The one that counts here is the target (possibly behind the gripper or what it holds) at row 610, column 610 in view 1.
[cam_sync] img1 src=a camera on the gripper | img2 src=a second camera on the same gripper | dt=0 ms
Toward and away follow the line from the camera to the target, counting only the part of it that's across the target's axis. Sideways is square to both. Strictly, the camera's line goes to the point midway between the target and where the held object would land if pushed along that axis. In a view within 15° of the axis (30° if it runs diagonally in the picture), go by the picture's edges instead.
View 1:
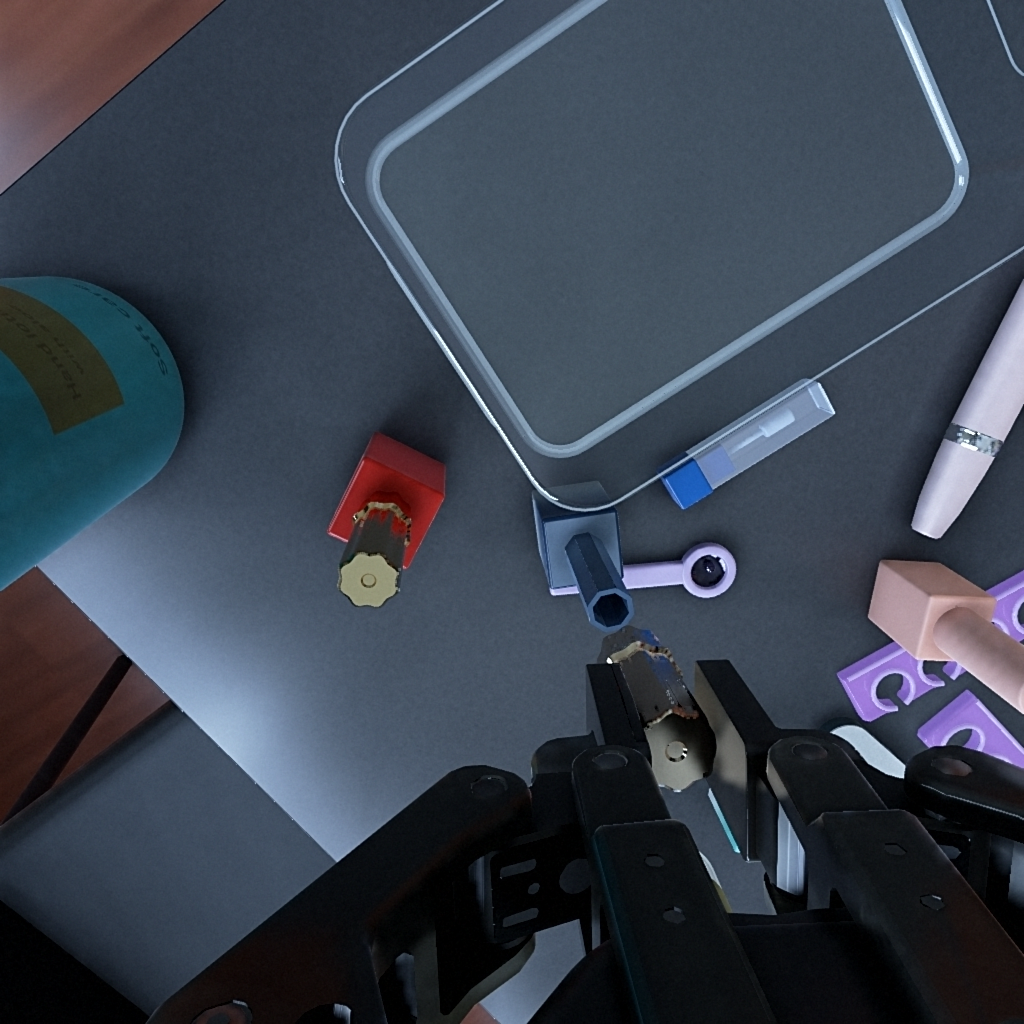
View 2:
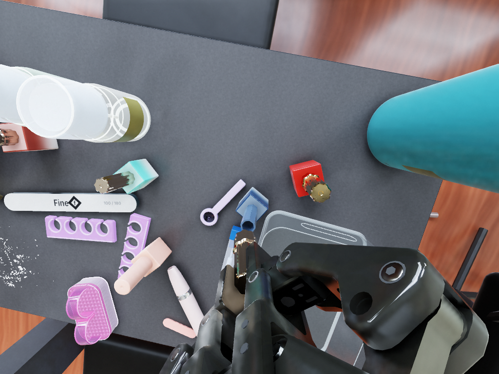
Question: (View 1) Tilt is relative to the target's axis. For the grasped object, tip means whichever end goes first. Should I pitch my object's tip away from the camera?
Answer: No.
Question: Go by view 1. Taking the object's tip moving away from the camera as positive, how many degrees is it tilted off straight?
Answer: 9.0°
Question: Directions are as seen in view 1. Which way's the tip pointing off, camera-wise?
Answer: Away from the camera.
